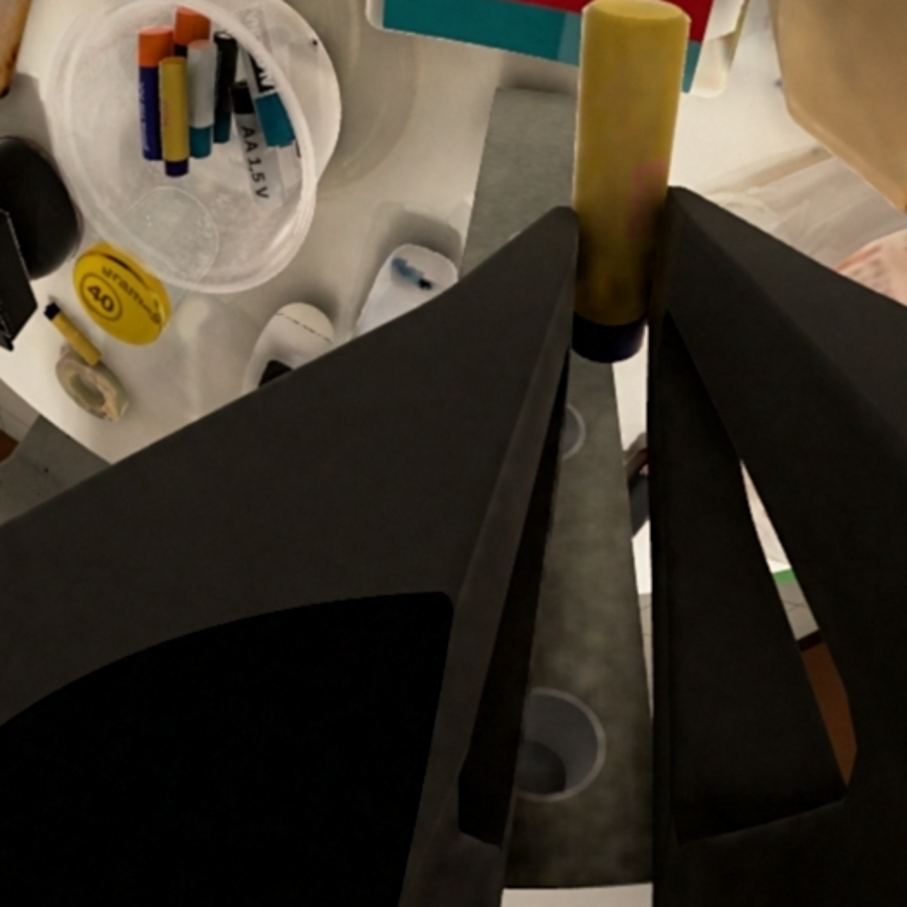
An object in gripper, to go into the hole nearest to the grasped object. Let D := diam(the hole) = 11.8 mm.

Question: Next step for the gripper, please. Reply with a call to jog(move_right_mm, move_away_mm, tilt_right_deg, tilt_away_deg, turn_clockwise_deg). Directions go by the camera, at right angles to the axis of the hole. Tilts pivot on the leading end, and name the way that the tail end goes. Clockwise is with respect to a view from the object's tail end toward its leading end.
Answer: jog(-6.2, 0.4, 5, 2, 0)
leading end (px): (603, 346)
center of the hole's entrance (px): (539, 426)
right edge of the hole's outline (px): (579, 435)
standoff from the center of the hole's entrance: 18.2 mm
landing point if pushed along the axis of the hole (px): (581, 437)
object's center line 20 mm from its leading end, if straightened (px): (635, 210)
